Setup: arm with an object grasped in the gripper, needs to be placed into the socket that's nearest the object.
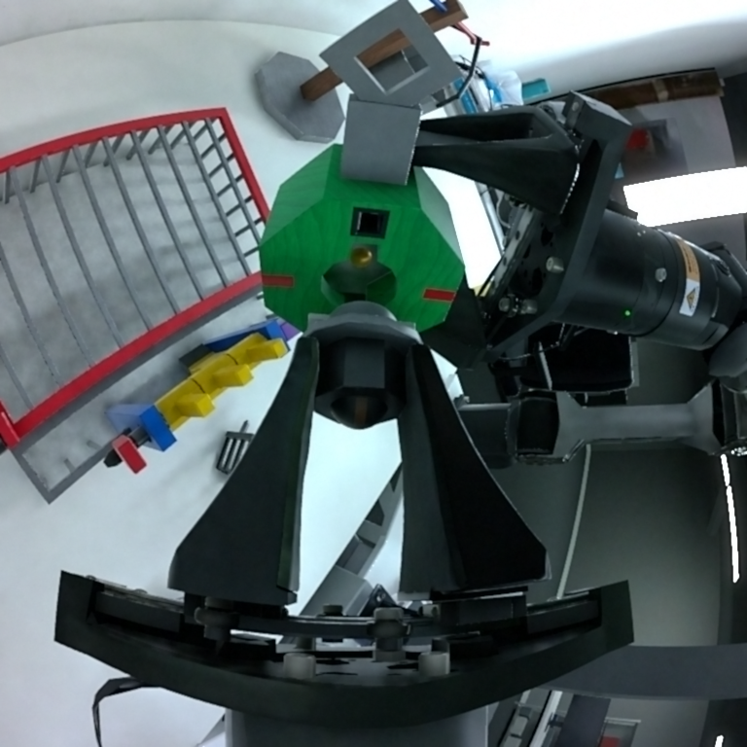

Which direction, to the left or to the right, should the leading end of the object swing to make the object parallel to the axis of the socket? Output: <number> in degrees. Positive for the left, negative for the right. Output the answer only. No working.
1
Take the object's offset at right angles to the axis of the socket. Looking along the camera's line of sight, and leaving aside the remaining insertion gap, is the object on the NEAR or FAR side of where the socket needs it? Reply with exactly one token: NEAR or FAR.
FAR
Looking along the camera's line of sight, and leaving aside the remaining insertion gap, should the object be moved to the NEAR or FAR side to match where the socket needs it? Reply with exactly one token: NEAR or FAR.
NEAR
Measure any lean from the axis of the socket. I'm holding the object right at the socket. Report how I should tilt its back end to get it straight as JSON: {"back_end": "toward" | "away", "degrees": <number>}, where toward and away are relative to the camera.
{"back_end": "toward", "degrees": 2}
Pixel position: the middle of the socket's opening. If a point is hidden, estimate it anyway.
x=359, y=286
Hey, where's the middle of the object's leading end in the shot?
x=361, y=321
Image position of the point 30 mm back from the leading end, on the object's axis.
x=359, y=402
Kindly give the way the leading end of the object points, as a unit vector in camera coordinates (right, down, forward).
[0.01, -0.86, 0.50]
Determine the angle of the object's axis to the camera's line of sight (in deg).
52°
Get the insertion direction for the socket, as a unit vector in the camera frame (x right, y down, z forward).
[0.00, -0.84, 0.54]
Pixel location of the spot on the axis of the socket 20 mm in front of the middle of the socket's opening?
x=358, y=333
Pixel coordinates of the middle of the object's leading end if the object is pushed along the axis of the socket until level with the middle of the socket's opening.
x=361, y=302
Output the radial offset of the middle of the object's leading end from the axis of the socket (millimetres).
8.0 mm
